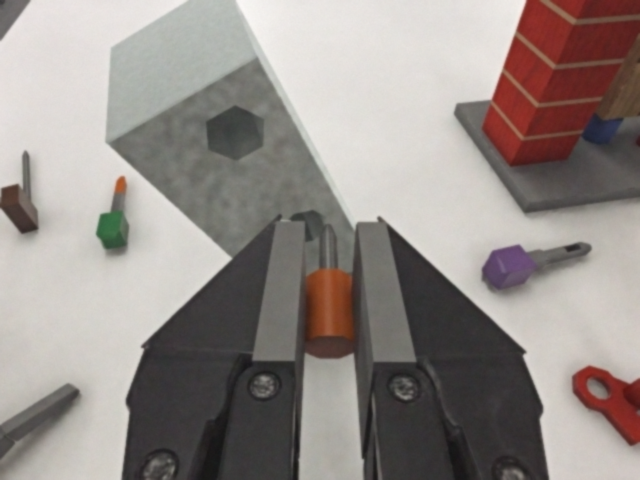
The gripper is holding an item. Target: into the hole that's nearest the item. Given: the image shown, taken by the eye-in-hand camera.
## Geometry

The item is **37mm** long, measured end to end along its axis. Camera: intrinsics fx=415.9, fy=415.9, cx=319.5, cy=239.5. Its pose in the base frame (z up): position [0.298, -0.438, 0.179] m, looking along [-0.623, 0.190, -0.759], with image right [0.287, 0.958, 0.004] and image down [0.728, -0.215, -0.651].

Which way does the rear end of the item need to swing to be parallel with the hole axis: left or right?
right
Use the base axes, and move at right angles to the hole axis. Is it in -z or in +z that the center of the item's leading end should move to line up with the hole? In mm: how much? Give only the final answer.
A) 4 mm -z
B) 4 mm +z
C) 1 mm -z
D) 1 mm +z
A
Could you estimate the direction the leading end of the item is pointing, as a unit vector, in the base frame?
[-0.96, 0.29, 0.02]
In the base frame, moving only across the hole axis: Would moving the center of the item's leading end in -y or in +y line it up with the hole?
-y
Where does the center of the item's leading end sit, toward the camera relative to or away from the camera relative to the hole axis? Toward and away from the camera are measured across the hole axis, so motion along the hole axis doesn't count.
toward
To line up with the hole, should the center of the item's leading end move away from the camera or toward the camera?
away
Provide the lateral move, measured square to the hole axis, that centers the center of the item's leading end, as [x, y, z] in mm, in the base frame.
[0.0, -5.9, -3.6]
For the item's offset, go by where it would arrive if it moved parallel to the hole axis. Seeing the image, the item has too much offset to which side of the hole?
The right
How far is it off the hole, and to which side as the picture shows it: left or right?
7 mm to the right
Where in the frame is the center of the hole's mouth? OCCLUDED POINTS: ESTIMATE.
(304, 227)
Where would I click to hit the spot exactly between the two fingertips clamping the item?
(330, 274)
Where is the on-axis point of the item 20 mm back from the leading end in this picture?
(328, 284)
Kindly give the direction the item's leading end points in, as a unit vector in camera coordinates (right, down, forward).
[0.00, -0.77, 0.64]
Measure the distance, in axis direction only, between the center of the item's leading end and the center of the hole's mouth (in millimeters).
4 mm
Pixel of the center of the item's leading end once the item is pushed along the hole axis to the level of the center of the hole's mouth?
(323, 215)
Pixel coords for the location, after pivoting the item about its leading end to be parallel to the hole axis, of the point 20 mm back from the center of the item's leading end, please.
(351, 281)
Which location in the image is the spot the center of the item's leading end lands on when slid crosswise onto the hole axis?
(307, 238)
